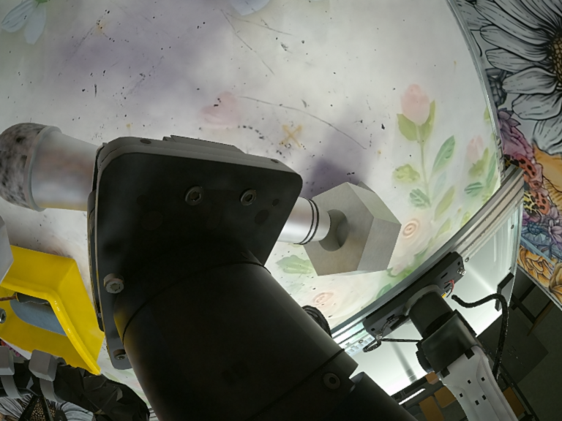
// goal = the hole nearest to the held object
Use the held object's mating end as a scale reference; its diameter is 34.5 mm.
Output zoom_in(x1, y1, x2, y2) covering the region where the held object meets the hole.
zoom_in(260, 170, 380, 290)
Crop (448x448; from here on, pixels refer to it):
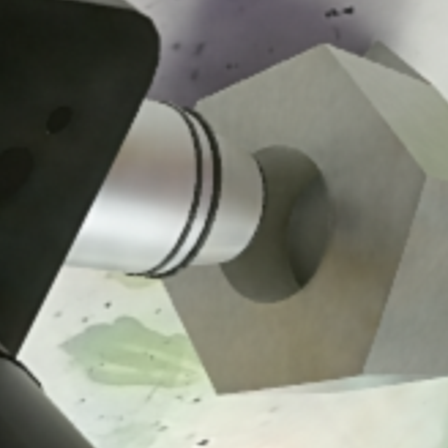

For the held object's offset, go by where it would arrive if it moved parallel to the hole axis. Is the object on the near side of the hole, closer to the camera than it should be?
Yes

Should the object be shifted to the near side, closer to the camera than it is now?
No

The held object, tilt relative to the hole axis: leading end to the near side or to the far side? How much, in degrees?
near side, 6 degrees

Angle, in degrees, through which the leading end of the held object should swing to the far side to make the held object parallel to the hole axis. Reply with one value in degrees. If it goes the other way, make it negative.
6

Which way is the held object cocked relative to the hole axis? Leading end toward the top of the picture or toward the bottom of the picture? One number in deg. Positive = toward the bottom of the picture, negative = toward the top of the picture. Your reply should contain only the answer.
1

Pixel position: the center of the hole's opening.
[270, 223]

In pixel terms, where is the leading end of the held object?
[229, 204]

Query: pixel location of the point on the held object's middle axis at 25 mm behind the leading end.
[129, 185]

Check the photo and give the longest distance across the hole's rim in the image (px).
159 px

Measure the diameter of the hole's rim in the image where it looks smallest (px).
115 px

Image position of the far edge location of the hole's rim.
[216, 214]

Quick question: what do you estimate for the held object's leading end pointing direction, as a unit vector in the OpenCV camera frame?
[0.86, 0.18, 0.48]

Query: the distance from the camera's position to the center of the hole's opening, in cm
20.7 cm

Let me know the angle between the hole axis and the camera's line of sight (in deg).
43 degrees

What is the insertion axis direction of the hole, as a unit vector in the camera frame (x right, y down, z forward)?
[0.81, 0.16, 0.56]

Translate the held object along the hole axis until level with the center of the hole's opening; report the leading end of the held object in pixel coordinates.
[279, 213]

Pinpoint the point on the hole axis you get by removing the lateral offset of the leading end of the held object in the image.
[220, 215]

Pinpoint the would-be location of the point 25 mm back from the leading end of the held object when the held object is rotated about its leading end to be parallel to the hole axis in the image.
[136, 188]

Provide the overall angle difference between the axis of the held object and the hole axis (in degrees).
6 degrees
